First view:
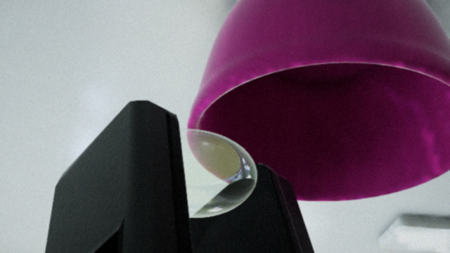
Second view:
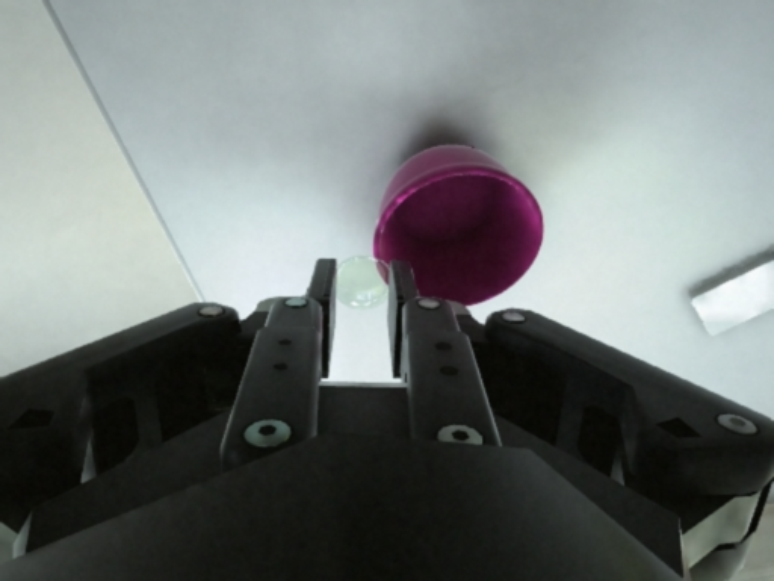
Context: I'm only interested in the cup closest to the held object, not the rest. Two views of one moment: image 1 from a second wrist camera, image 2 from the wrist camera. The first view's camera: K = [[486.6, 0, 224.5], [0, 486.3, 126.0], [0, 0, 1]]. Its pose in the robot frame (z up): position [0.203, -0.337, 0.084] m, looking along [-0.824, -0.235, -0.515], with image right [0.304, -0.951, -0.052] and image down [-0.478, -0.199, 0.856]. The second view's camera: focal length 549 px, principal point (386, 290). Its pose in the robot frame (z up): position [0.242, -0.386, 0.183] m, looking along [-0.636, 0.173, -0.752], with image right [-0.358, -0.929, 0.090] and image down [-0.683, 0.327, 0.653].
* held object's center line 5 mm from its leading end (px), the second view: (362, 287)
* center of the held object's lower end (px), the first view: (192, 159)
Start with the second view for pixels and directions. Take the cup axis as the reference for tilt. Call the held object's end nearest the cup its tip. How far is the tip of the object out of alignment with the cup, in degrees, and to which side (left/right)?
2 degrees, right
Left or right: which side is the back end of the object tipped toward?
Left
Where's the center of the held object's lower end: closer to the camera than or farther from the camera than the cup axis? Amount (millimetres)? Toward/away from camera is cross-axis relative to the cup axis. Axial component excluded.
closer, 7.7 mm
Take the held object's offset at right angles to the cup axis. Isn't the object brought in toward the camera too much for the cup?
Yes
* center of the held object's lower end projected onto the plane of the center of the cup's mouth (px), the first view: (200, 76)
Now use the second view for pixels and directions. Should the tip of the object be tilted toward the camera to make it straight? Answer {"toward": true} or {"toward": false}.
{"toward": true}
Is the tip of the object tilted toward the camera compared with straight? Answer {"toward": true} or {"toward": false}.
{"toward": false}
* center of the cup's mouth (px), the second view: (458, 246)
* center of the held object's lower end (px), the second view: (362, 277)
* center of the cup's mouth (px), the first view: (328, 147)
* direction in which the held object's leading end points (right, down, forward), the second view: [-0.03, -0.58, 0.81]
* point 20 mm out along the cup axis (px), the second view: (471, 284)
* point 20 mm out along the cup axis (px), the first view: (334, 243)
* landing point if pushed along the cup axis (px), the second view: (359, 248)
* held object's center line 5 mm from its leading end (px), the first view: (189, 188)
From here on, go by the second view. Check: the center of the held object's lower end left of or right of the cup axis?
left
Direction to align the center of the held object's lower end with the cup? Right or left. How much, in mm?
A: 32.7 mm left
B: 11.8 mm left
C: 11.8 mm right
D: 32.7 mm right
D
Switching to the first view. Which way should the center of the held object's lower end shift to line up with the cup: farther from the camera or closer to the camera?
farther
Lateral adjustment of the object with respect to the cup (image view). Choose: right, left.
Right
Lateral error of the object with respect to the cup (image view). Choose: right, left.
Left
